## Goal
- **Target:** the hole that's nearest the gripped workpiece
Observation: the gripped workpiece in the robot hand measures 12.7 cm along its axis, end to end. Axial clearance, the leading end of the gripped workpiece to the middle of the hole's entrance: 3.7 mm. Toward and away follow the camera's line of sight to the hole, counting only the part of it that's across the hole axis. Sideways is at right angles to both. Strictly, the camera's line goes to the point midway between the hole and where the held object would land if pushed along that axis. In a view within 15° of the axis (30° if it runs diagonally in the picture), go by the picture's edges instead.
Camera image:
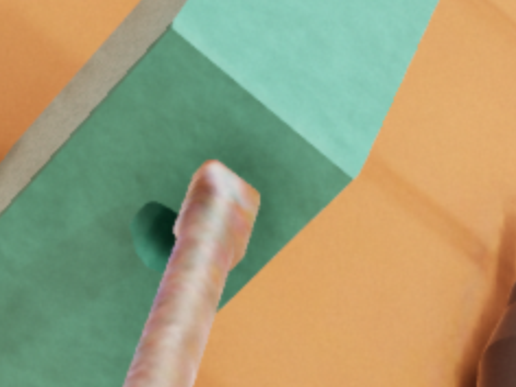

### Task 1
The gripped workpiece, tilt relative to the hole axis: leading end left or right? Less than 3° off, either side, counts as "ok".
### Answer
Left
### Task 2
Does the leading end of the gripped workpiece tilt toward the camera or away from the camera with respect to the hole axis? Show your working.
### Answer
Leading end at (228, 184)
20 mm back along its center line: (184, 313)
If it were straight, that would be at (145, 333)
The difference has a component of 34.6 px toward the camera
At about 11.85 px/mm, that's 34.6 / 11.85 = 2.9 mm
Its rear end leans asin(2.9 / 20) = 8° that way, so its leading end points away from the camera
=> Away
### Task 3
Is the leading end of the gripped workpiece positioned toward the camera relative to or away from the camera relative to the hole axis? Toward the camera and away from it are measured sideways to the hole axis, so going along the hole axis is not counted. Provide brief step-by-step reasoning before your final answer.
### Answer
Leading end at (228, 184), hole at (168, 243)
Gap along the axis ≈ 3.7 mm
Pushed straight in, it lands at (241, 160)
Its miss has a component of 108.0 px toward the camera
Scale that way ≈ 10.62 px/mm
Offset = 108.0 / 10.62 = 10.2 mm
=> Toward
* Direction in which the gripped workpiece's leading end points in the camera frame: [0.09, -0.42, 0.90]
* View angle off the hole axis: 37°
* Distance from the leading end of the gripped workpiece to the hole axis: 10.3 mm
